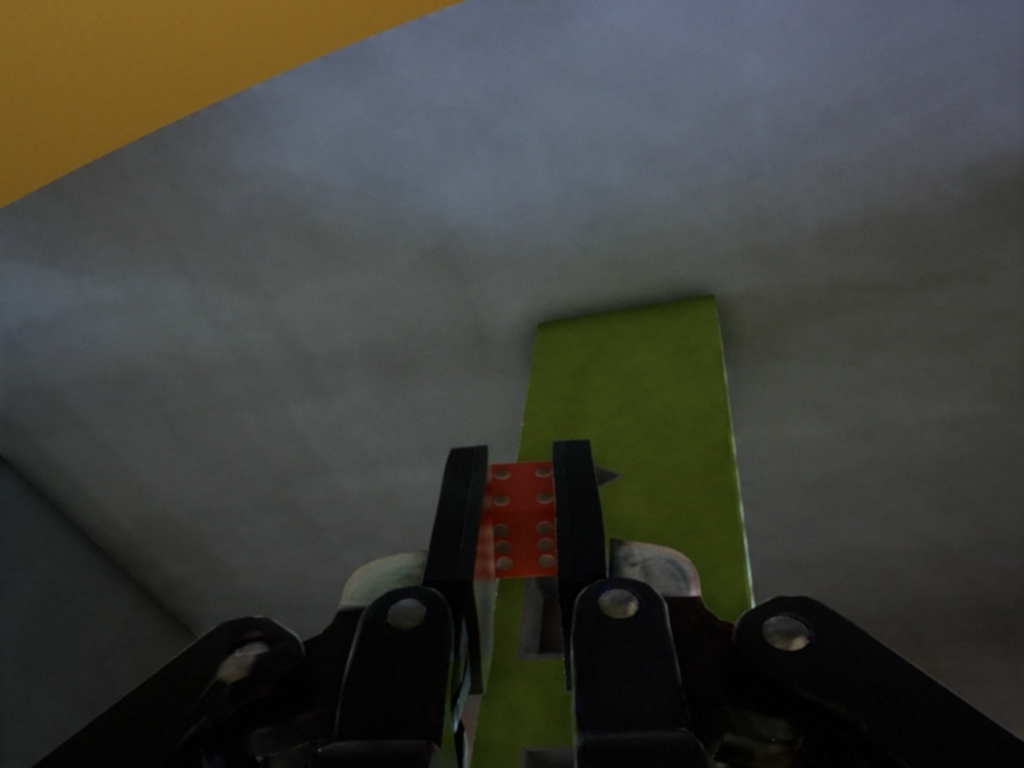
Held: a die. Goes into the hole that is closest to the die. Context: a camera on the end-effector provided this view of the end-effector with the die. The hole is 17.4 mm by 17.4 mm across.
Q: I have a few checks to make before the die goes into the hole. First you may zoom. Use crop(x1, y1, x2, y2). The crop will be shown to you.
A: crop(400, 420, 680, 700)
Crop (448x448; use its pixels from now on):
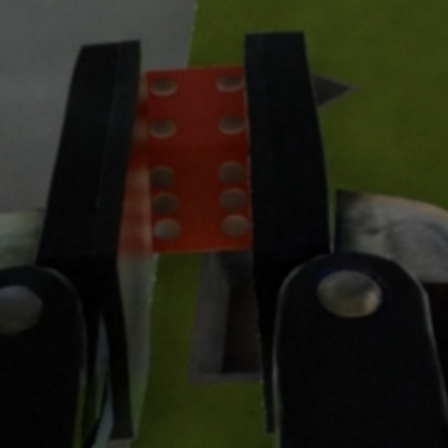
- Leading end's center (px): (202, 207)
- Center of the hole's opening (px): (274, 303)
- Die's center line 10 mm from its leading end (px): (196, 138)
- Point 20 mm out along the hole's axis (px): (229, 204)
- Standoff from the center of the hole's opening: 15.2 mm
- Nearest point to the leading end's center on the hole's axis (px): (240, 229)
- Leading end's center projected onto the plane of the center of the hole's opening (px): (237, 281)
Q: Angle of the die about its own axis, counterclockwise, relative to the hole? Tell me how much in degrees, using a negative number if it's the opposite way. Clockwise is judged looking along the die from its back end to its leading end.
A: 9
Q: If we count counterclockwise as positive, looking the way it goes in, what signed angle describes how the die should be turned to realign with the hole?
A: -9°
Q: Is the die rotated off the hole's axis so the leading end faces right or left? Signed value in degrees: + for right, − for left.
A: -15
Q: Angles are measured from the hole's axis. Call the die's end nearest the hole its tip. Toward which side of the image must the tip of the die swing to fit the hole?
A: Right
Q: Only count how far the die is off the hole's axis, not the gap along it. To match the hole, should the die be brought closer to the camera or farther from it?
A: Closer
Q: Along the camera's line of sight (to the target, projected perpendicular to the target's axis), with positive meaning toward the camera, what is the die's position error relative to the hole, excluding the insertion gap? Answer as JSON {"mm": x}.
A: {"mm": -5.2}
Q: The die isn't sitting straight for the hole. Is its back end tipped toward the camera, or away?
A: Away
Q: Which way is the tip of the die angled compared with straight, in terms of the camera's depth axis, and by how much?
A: Toward the camera, 7°
